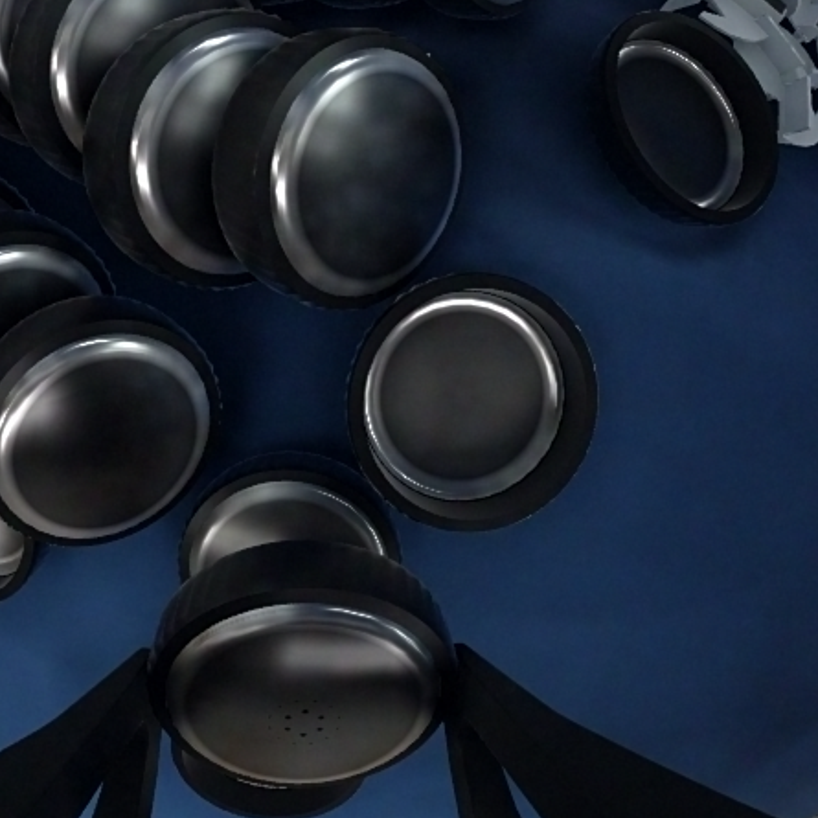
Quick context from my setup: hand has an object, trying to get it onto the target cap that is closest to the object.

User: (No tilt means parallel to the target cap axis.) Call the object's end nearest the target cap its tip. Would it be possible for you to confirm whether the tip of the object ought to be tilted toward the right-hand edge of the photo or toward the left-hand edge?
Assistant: It ought to be tilted toward the right-hand edge.
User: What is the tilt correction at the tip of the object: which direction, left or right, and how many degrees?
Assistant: Right, 5°
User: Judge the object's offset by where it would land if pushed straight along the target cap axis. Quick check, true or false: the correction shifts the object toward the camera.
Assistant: True
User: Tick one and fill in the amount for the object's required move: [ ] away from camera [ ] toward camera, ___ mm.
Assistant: Toward camera, 1.9 mm
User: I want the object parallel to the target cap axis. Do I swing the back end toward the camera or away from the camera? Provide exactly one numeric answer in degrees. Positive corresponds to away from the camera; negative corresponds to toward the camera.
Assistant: -7
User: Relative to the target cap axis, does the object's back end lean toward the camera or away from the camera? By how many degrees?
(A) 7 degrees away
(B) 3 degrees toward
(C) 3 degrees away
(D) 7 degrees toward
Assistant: A
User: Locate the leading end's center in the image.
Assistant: (301, 660)
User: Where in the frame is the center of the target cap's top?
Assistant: (287, 583)
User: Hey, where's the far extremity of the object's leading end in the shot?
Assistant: (289, 746)
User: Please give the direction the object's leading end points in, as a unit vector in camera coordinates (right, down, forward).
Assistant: [-0.02, -0.37, 0.93]
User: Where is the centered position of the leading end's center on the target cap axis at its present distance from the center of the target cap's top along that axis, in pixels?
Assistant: (278, 649)
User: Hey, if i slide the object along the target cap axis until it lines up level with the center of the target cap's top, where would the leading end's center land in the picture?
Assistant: (306, 592)
